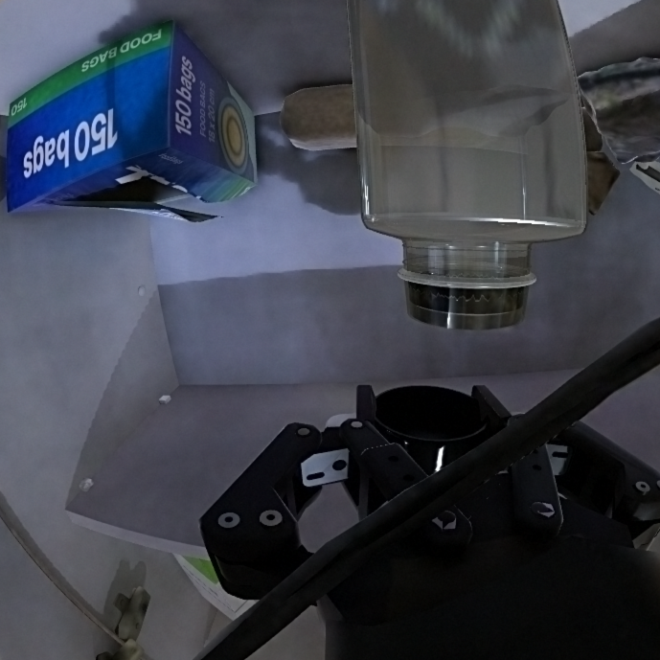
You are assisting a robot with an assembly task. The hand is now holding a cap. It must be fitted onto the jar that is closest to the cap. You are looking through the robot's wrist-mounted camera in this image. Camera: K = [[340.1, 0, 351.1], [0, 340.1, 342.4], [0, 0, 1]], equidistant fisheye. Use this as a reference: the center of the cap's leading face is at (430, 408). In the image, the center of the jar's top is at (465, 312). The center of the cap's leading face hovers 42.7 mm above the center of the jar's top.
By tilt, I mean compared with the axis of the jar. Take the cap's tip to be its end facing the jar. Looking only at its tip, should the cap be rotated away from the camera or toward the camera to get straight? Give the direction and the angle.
Toward the camera, 5°
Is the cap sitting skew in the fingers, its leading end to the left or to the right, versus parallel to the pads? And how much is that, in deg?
0°
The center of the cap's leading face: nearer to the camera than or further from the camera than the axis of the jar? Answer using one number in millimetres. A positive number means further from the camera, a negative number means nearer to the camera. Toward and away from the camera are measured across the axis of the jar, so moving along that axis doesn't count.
-6
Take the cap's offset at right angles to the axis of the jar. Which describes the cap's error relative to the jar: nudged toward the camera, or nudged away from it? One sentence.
It's nudged toward the camera.
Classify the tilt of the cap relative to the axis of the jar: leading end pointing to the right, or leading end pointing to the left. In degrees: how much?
3° right
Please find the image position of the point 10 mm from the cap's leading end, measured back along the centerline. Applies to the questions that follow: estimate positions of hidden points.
(427, 428)
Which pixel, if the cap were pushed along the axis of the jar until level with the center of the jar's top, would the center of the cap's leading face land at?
(433, 315)
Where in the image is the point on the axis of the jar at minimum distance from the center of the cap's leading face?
(459, 403)
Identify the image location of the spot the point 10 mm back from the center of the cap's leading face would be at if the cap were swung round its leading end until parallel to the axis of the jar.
(429, 427)
